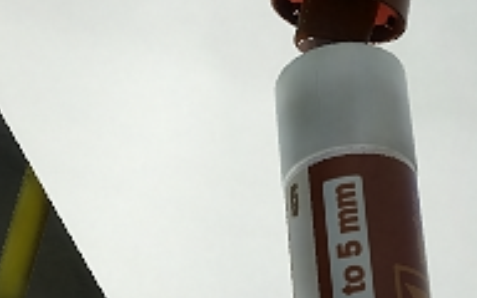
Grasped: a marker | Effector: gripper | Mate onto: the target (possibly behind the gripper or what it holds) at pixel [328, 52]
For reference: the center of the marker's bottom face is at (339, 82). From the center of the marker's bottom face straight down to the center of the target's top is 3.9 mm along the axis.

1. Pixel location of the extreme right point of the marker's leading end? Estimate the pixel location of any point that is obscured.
(404, 82)

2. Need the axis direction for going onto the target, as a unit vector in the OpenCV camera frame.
[0.25, -0.96, 0.08]

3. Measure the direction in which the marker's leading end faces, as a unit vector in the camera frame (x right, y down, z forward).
[-0.04, -0.93, 0.37]

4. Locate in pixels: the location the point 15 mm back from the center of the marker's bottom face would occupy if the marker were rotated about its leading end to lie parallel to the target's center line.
(312, 187)

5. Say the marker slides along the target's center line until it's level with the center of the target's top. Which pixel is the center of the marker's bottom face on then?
(346, 55)

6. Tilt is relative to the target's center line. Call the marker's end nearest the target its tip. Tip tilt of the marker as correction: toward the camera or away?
As correction, the tip should be tilted 17.0° toward the camera.

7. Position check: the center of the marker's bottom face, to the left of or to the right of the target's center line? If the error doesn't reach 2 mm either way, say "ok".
Right

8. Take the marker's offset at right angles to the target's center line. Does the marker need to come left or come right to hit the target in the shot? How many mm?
Left, 2.5 mm
